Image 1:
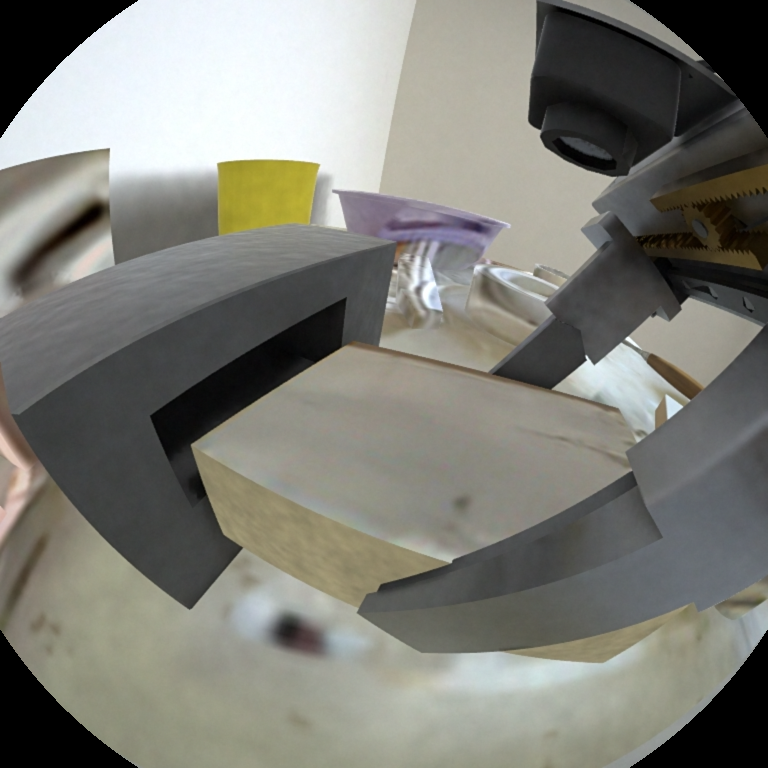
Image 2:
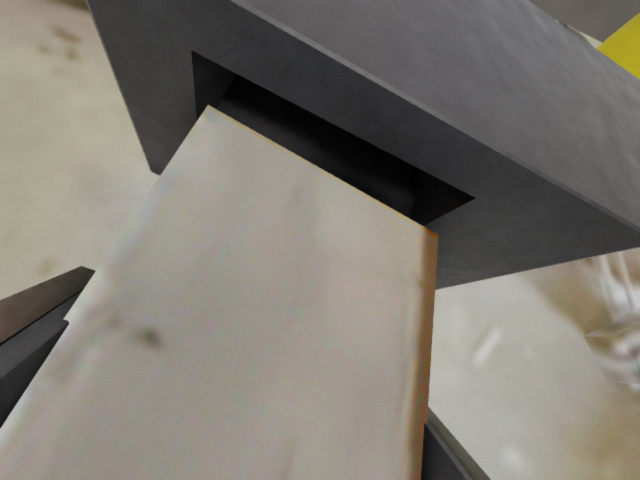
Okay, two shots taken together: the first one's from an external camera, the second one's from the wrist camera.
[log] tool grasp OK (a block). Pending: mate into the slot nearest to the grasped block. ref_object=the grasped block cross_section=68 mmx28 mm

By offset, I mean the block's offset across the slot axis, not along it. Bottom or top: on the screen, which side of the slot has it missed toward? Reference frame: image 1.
bottom
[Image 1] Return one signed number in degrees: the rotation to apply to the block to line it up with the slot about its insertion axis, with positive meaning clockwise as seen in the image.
-6.4
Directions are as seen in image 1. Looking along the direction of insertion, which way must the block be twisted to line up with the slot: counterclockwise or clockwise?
counterclockwise
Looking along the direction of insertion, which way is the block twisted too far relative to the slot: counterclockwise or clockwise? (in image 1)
clockwise
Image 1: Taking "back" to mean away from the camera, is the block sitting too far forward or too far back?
too far back
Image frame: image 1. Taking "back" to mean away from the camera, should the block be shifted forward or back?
forward
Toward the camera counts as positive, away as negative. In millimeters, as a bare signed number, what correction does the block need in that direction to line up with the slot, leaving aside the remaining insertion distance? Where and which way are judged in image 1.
10.5
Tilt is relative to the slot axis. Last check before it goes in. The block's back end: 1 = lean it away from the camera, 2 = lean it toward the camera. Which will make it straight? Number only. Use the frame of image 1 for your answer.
1
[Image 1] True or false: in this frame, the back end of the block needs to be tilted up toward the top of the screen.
False
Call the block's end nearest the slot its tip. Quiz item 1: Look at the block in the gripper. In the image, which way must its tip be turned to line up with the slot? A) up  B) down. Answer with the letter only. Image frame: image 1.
A
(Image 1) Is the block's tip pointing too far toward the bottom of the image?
Yes
